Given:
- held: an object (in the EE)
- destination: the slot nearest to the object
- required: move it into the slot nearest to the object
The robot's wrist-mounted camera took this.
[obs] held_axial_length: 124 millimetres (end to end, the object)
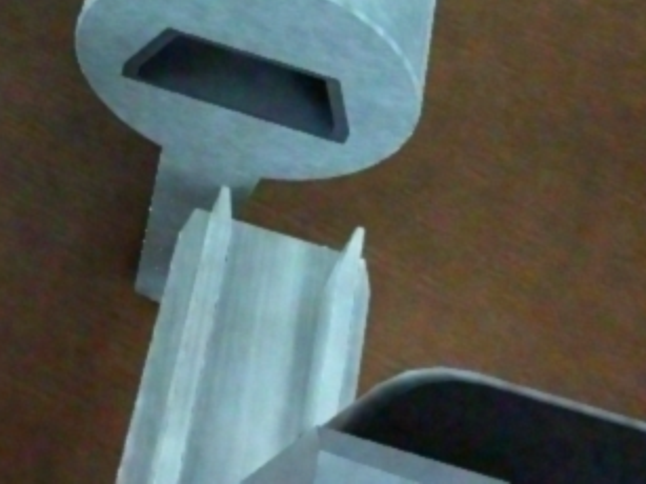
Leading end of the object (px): (284,223)
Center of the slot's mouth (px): (242,82)
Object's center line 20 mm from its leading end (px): (260,348)
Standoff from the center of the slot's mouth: 17.4 mm
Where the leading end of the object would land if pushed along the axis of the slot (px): (304,128)
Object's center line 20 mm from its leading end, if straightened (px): (259,347)

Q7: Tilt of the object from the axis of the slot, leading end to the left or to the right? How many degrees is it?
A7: 1° left

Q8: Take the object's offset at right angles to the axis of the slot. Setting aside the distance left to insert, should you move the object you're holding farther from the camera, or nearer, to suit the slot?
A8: Nearer

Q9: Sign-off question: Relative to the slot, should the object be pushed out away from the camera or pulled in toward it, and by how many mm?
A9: In toward the camera, 8.5 mm

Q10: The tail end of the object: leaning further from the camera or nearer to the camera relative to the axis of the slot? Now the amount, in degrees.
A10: 1° further
